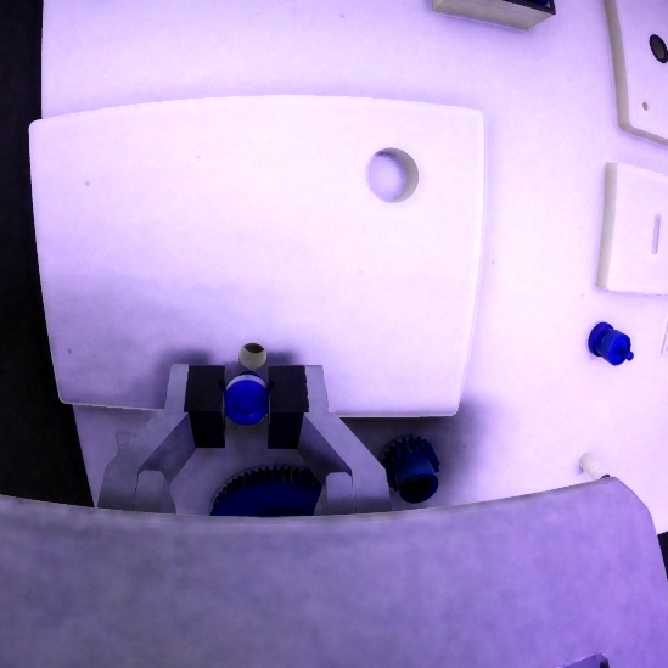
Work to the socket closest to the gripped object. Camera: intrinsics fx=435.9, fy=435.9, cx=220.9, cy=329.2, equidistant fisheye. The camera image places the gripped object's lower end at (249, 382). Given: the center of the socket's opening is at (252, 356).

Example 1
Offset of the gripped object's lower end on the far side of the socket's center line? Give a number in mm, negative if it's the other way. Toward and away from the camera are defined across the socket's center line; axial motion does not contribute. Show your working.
Leading end at (249, 382), socket at (252, 356)
Gap along the axis ≈ 2.1 mm
Pushed straight in, it lands at (249, 379)
Its miss has a component of 24.0 px away from the camera
Scale that way ≈ 2.73 px/mm
Offset = 24.0 / 2.73 = 8.8 mm
Answer: 8.8

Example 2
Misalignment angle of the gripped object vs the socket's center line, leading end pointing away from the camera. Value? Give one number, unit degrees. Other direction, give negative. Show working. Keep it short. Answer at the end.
If it were straight, the gripped object would be seen about 26° from end-on
It's seen about 11° from end-on
Its tail end leans 26 - 11 = 15° towards the camera, so its leading end points away from the camera
Answer: 15
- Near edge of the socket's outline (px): (254, 343)
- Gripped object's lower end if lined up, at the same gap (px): (252, 358)
